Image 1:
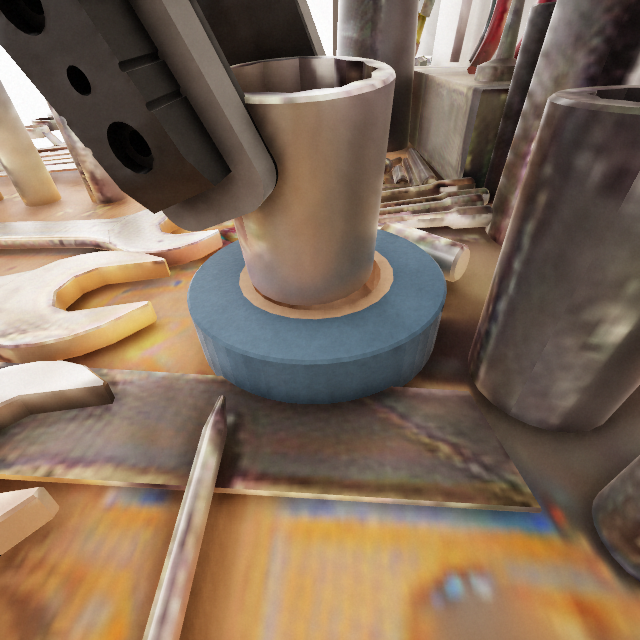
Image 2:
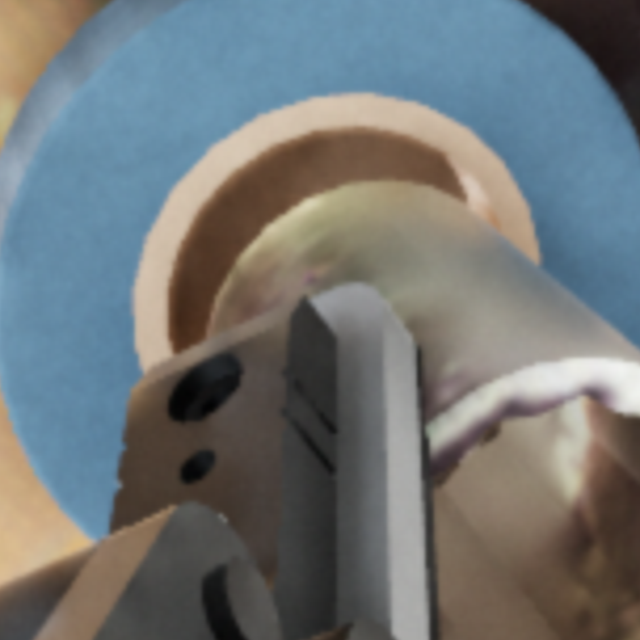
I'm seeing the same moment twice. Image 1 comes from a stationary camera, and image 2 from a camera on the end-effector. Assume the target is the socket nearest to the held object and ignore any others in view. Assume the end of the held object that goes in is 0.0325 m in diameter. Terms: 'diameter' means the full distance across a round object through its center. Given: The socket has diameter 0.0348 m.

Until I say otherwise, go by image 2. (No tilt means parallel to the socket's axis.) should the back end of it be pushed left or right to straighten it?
left
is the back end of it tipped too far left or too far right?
right
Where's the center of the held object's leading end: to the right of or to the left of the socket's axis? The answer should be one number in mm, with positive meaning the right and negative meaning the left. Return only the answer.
1.1
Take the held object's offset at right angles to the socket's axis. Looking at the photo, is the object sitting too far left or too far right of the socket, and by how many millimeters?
Too far right, 1.1 mm
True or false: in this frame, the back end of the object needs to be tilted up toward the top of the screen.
True
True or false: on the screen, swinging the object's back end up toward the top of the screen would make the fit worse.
False
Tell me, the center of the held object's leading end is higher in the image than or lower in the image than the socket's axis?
Lower
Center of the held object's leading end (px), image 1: (310, 262)
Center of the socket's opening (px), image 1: (316, 271)
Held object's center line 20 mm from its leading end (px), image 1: (304, 187)
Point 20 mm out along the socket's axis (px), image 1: (312, 197)
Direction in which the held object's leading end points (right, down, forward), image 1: [0.04, 0.69, 0.72]
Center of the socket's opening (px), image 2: (341, 298)
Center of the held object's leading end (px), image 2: (363, 335)
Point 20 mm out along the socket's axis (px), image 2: (401, 378)
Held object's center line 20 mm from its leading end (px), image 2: (446, 435)
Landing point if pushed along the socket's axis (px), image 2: (352, 320)
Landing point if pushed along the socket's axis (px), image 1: (311, 276)
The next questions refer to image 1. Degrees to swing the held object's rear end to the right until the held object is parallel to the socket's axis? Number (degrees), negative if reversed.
1
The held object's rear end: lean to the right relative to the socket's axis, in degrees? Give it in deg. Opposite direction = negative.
-1
